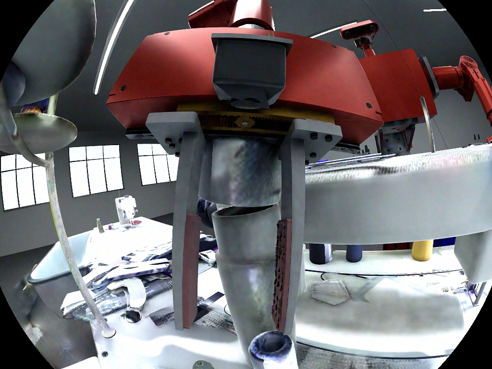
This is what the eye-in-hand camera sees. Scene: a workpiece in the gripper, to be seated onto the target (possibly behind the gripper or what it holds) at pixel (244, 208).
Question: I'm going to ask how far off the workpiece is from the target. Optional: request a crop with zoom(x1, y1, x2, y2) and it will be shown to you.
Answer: zoom(170, 120, 290, 240)
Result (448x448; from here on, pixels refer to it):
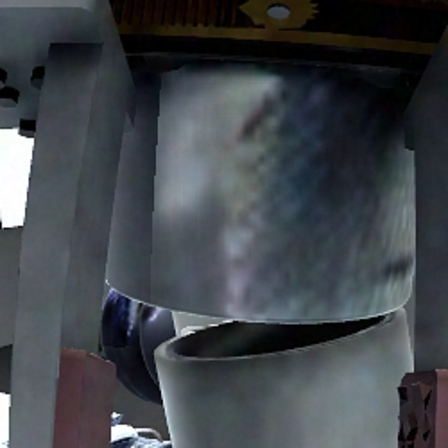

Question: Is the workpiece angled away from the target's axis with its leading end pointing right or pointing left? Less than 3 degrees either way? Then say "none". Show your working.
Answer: Leading end at (257, 281)
30 mm back along its center line: (266, 136)
If it were straight, that would be at (233, 139)
The difference has a component of 32.8 px right
At about 4.88 px/mm, that's 32.8 / 4.88 = 6.7 mm
Its back end leans asin(6.7 / 30) = 13° that way, so its leading end points left
So: Left

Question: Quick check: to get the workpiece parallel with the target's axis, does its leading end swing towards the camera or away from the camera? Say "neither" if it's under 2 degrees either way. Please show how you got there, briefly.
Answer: If it were straight, the workpiece would be seen about 84° from end-on
It's seen about 78° from end-on
Its back end leans 84 - 78 = 6° towards the camera, so its leading end points away from the camera
So: Towards

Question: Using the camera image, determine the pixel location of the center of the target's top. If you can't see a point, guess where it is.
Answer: (279, 329)

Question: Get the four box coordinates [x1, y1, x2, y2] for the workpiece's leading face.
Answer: [103, 253, 410, 324]

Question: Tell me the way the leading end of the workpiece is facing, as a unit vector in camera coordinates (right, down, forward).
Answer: [-0.07, 0.99, 0.15]

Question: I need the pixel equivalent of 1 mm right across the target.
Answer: 4.7

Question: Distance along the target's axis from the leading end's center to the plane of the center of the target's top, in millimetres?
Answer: 10.8 mm

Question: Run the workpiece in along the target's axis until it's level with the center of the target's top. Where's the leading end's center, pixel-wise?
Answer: (266, 332)

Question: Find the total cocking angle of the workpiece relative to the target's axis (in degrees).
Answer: 15
